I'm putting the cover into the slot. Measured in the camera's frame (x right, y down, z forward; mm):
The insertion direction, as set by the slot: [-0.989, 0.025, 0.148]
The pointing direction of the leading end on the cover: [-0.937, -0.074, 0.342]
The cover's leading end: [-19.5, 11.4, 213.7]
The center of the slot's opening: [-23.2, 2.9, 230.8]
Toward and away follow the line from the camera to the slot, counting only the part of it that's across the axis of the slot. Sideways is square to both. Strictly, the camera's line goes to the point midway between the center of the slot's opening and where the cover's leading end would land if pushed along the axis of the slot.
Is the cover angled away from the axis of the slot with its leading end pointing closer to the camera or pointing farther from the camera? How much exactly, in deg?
farther, 11 deg
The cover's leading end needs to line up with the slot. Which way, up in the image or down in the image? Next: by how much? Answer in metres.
up, 0.0091 m
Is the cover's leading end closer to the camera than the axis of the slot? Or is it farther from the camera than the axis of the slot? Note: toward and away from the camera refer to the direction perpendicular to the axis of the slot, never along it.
closer
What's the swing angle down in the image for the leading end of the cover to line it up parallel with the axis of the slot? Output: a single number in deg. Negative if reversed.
6
